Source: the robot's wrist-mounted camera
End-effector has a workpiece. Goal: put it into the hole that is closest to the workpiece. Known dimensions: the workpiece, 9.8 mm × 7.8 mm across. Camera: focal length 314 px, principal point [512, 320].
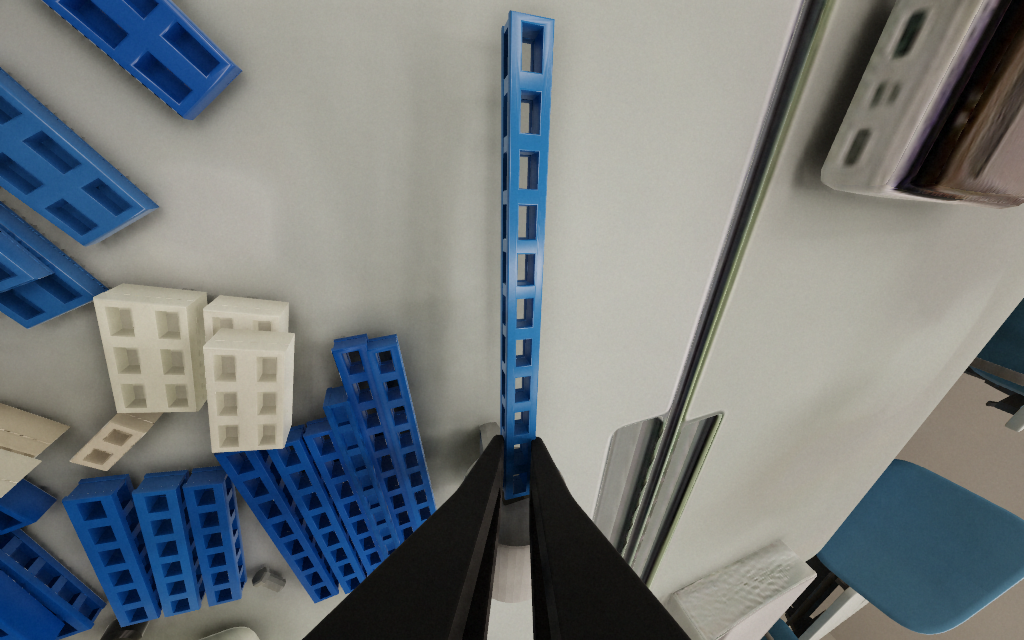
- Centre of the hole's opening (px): [514, 488]
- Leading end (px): [516, 488]
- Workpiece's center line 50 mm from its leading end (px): [519, 355]
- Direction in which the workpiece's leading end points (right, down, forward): [-0.01, 0.95, 0.32]
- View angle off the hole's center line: 36°
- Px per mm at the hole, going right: 2.8
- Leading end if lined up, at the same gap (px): [515, 481]
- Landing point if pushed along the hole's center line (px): [515, 496]

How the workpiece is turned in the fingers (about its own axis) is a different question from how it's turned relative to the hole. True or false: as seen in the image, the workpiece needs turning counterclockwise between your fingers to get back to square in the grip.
False

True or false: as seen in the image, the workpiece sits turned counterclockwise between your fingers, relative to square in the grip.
True

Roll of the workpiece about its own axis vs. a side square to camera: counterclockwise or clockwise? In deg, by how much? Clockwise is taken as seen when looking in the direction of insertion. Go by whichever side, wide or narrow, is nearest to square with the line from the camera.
Counterclockwise, 18°

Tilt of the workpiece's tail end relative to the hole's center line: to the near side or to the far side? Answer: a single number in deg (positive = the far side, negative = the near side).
7

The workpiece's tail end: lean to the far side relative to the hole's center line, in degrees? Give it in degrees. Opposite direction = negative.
7

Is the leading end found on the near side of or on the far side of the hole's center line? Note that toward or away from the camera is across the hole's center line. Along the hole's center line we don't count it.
Near side

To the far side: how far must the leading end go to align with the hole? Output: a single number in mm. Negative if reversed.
2.7

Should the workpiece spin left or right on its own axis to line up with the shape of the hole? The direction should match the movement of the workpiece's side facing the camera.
Right
